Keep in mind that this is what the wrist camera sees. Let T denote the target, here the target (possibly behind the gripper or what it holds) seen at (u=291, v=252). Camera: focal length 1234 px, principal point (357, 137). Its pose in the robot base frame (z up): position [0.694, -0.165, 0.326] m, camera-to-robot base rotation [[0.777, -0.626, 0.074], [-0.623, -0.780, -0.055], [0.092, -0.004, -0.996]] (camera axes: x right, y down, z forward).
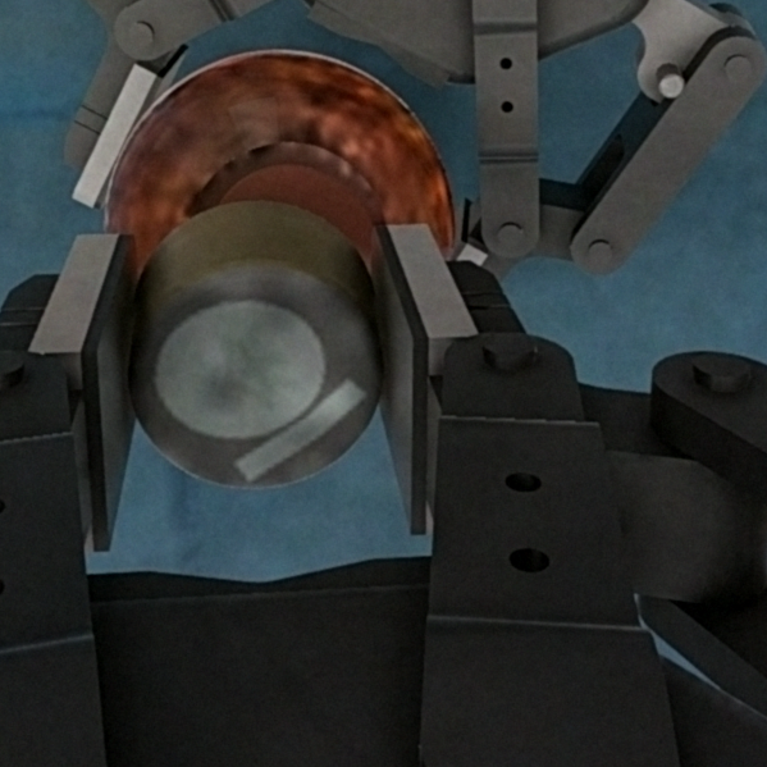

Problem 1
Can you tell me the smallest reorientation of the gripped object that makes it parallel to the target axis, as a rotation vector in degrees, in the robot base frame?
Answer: [-14, 11, 0]
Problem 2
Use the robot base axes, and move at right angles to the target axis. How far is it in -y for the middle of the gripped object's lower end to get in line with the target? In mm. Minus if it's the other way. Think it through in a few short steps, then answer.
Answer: Move right ≈ 5.4 mm, along [0.78, -0.63, 0.00]
Move down in the image ≈ -5.6 mm, along [-0.63, -0.78, 0.00]
y: 5.4 × -0.63 + -5.6 × -0.78 = 1.0 mm
Answer: -1.0
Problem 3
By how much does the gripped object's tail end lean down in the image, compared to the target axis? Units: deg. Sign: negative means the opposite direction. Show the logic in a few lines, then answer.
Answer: Leading end at (255, 313)
10 mm back along its center line: (256, 350)
If it were straight, that would be at (256, 324)
The difference has a component of 25.9 px down in the image
At about 8.39 px/mm, that's 25.9 / 8.39 = 3.1 mm
Its tail end leans asin(3.1 / 10) = 18° that way, so its leading end points up in the image
Answer: +18
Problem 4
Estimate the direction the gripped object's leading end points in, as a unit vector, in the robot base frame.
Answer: [0.19, 0.24, -0.95]
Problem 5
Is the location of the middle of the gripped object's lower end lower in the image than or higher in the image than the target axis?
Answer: Lower
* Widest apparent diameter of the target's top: 173 px
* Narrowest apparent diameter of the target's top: 169 px
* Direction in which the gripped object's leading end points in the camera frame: [-0.09, -0.31, 0.95]
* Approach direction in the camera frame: [-0.09, 0.00, 1.00]
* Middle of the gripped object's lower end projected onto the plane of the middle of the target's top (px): (254, 291)
